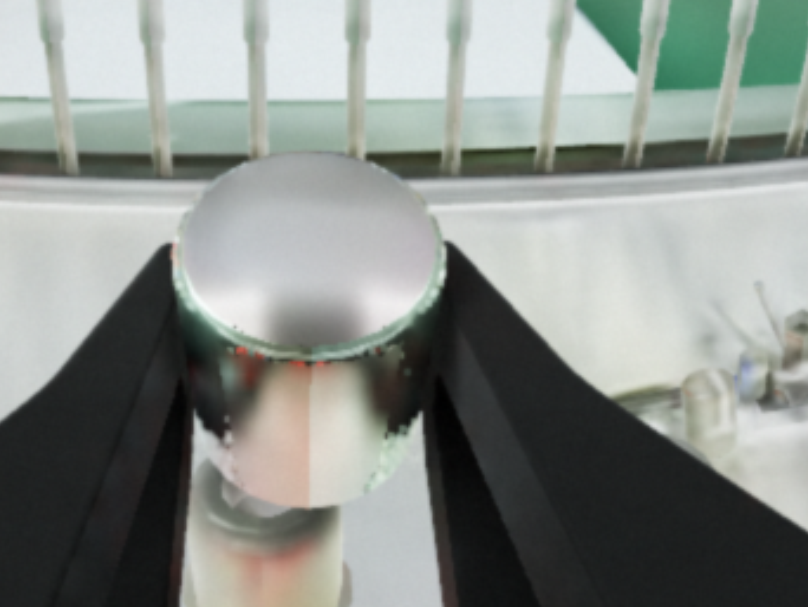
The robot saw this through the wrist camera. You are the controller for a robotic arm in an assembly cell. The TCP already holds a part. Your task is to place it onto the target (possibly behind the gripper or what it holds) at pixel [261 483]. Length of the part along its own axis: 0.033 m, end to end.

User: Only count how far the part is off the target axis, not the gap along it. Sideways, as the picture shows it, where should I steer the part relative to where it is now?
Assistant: Further left
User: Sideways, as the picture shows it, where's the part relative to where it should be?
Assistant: Too far right
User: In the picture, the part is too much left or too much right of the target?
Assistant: Too much right
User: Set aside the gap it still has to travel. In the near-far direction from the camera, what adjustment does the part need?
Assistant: Move it farther from the camera.
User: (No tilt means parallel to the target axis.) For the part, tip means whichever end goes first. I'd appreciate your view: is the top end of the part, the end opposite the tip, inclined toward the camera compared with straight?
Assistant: Yes
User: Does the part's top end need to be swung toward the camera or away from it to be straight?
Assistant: The top end needs to be swung away from the camera.
